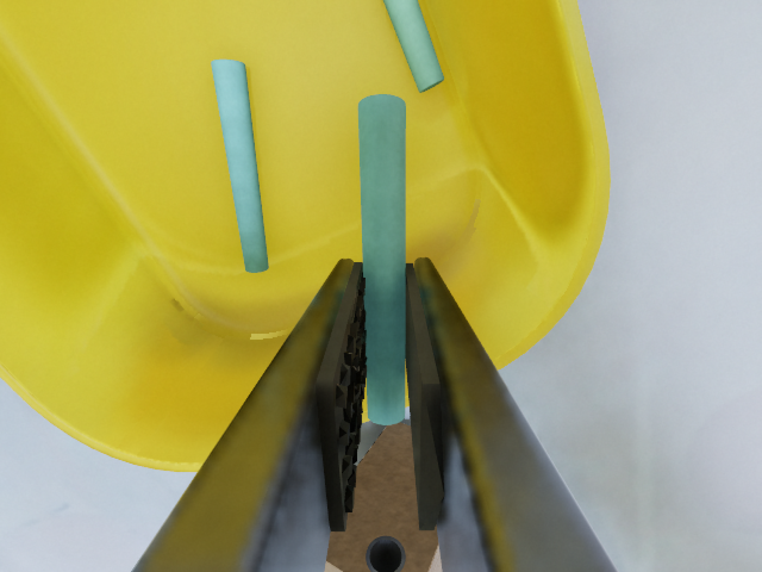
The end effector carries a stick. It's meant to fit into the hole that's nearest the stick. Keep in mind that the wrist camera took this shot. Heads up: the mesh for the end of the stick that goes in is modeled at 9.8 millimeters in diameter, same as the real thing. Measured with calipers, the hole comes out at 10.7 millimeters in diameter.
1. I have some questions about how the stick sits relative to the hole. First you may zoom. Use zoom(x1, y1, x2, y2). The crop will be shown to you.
zoom(210, 162, 620, 572)
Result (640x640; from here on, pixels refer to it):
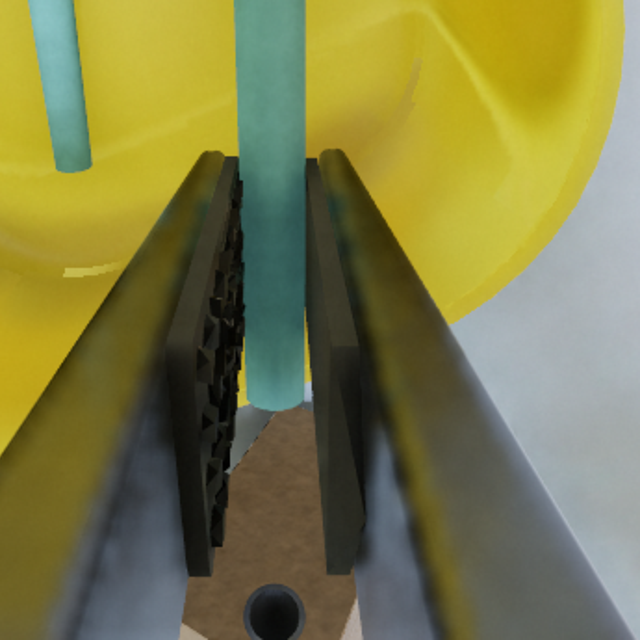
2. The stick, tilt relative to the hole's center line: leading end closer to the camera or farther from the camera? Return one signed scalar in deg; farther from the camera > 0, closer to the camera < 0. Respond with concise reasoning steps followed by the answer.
If it were straight, the stick would be seen about 49° from end-on
It's seen about 64° from end-on
Its rear end leans 64 - 49 = 15° farther from the camera, so its leading end points closer to the camera
Final answer: -15
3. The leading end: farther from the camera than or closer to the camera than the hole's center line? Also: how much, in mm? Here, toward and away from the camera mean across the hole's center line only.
8.7 mm closer
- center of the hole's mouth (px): [274, 614]
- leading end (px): [275, 397]
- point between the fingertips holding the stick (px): [273, 226]
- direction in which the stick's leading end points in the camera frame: [0.02, 1.00, 0.09]
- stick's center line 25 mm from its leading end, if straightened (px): [274, 254]
